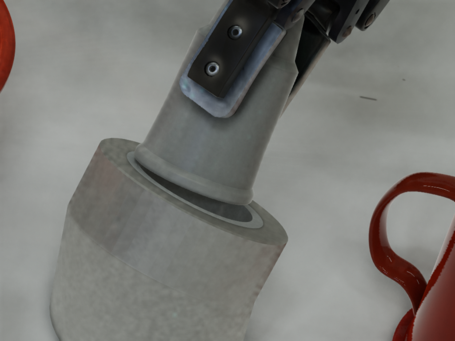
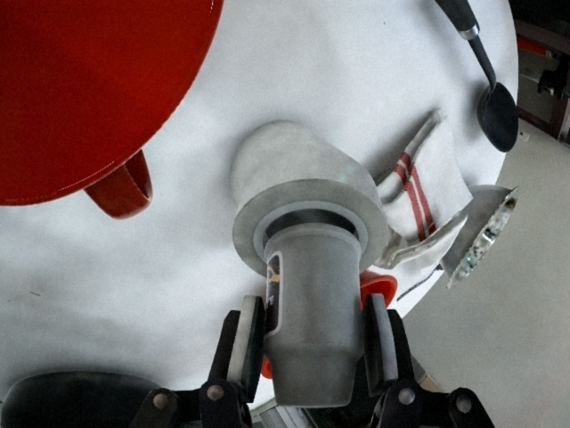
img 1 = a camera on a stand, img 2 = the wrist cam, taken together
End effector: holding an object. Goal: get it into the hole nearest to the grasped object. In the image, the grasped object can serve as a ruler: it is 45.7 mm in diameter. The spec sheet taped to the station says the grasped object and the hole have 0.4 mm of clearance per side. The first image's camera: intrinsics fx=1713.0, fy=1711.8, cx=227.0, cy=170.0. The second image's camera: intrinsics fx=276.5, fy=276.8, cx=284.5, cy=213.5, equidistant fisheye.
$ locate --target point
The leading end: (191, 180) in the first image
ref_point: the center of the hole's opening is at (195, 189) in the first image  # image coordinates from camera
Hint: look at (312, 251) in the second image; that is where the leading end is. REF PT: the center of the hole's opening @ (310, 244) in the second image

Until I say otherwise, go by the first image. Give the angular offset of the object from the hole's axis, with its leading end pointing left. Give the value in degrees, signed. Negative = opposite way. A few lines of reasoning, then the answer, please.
Leading end at (191, 180)
20 mm back along its center line: (213, 129)
If it were straight, that would be at (217, 131)
The difference has a component of 4.6 px left
At about 2.82 px/mm, that's 4.6 / 2.82 = 1.6 mm
Its rear end leans asin(1.6 / 20) = 5° that way, so its leading end points right
So: -5
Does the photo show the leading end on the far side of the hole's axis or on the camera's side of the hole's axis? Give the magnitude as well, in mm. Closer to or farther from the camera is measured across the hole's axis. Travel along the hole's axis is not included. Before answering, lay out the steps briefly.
The first image: leading end at (191, 180), hole at (195, 189)
The second image: leading end at (312, 251), hole at (310, 244)
Let g be the gap along the axis, d the offset away from the first image's camera, and s the offset to the right in the first image
s ≈ -2.7 mm
In the first image it looks 2.2 mm out along the axis: 0.98 g + 0.21 d = 2.2
In the second image it looks 0.8 mm across the axis (right is positive): -0.94 d - 0.33 s = 0.8
Solving: g = 2.2 mm, d = 0.1 mm
So: Far side, 0.1 mm
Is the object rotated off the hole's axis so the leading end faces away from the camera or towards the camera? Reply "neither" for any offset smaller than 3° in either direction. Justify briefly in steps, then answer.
If it were straight, the object would be seen about 78° from end-on
It's seen about 80° from end-on
Its rear end leans 80 - 78 = 2° away from the camera, so its leading end points towards the camera
So: neither
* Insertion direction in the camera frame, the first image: [-0.46, 0.87, 0.19]
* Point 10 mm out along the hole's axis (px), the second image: (311, 261)
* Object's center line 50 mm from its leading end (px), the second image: (314, 355)
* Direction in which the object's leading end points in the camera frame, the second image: [0.04, -0.73, 0.68]
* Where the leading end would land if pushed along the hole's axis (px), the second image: (312, 248)
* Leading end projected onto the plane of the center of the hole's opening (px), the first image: (188, 185)
